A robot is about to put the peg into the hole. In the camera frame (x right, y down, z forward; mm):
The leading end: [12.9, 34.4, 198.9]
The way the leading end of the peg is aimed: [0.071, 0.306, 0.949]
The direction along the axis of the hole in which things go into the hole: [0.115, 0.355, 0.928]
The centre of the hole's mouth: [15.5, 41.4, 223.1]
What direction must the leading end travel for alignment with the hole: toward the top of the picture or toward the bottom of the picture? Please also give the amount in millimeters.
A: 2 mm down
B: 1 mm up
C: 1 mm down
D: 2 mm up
D

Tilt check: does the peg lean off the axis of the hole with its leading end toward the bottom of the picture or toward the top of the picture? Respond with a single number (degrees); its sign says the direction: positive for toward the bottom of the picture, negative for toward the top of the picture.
-3

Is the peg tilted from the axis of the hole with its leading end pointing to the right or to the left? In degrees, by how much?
left, 3°

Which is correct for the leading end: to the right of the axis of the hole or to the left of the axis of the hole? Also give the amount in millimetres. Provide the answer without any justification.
0 mm
